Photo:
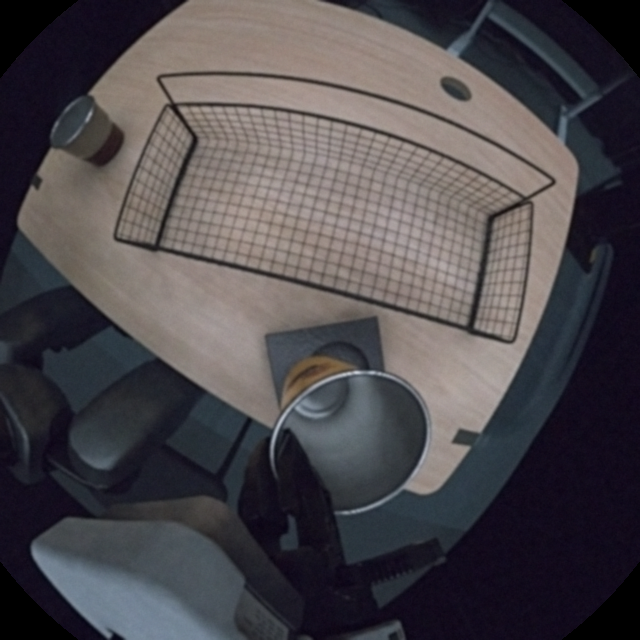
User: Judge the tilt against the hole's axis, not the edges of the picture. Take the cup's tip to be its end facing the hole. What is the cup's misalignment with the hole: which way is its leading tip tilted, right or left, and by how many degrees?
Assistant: Left, 8 degrees

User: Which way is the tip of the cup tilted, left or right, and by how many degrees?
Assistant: Left, 8 degrees

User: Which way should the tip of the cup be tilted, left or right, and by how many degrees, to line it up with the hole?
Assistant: Right, 8 degrees

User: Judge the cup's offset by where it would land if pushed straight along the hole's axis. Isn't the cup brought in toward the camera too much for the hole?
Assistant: No

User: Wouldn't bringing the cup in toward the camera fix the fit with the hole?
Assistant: Yes

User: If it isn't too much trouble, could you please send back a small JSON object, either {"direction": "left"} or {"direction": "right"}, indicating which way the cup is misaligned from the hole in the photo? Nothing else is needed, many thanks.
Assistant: {"direction": "left"}
